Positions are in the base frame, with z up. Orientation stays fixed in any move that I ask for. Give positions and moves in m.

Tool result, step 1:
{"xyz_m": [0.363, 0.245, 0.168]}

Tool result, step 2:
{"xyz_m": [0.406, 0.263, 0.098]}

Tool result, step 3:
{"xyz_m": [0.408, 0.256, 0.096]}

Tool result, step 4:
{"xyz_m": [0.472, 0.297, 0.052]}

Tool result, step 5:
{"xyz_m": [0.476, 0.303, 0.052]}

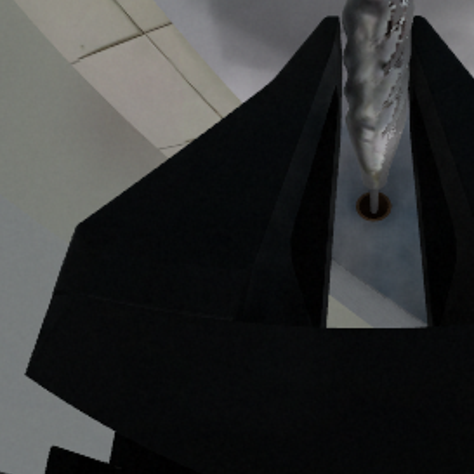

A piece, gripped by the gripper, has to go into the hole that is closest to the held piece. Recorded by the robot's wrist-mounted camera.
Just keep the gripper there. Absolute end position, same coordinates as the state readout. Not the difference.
[0.476, 0.303, 0.052]
